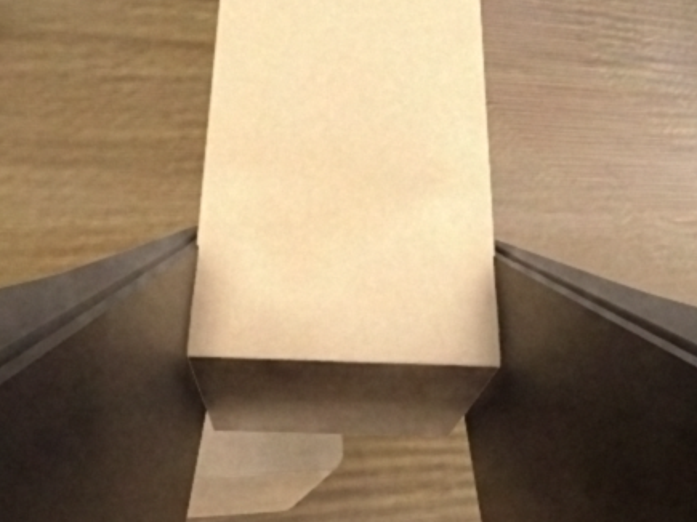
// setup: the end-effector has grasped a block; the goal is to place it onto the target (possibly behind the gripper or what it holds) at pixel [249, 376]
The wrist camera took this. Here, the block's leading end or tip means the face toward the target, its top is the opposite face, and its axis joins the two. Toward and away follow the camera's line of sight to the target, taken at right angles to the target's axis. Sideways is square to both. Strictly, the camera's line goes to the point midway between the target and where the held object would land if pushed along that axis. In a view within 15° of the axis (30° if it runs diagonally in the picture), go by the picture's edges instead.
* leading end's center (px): [337, 212]
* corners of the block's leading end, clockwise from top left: [244, 26], [436, 36], [448, 438], [213, 431]
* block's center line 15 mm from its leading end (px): [343, 153]
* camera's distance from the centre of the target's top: 13.2 cm
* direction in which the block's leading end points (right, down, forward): [-0.07, 0.39, 0.92]
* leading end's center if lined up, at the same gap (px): [291, 305]
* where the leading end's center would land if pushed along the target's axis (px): [290, 294]
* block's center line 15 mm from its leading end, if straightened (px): [372, 149]

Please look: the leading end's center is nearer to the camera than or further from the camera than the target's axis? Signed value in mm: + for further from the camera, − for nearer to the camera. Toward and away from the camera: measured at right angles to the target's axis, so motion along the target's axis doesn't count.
16.1

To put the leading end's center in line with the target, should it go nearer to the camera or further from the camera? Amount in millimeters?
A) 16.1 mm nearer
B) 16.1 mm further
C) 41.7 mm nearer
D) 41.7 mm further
A

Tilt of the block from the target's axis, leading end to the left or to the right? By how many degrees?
11° right

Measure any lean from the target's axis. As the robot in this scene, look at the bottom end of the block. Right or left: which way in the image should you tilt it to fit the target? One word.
left

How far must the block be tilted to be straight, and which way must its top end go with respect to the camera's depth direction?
10 degrees, top end away from the camera

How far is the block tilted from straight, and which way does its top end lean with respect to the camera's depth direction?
10 degrees, top end toward the camera

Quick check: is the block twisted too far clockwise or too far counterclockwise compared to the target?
clockwise

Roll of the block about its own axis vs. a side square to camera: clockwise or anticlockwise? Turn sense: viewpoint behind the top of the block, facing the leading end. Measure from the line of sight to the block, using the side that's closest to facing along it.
anticlockwise
